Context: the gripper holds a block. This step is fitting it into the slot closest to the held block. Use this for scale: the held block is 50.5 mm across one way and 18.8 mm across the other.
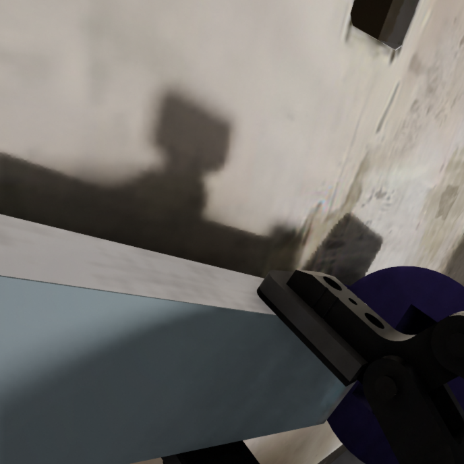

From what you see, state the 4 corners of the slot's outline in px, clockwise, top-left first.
(411,303), (449,331), (386,426), (352,393)
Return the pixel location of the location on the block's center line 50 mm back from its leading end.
(258,362)
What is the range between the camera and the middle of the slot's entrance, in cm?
19.5 cm
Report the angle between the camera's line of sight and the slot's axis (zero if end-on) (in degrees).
19 deg
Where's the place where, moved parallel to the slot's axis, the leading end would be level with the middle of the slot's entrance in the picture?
(374,363)
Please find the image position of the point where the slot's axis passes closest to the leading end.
(373,362)
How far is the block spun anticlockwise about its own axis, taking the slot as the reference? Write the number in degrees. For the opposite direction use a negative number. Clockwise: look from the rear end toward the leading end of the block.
-6
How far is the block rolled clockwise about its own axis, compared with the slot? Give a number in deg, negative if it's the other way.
6
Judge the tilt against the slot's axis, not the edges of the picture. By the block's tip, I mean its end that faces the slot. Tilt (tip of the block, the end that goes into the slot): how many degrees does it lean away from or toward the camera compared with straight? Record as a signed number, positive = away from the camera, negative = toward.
-8°
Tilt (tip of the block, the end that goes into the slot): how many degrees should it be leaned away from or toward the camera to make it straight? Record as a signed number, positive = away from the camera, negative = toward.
8°
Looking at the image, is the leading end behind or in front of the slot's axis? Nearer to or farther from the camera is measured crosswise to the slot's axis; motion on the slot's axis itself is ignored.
Behind
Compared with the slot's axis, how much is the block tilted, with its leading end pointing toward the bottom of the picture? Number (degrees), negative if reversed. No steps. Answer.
0
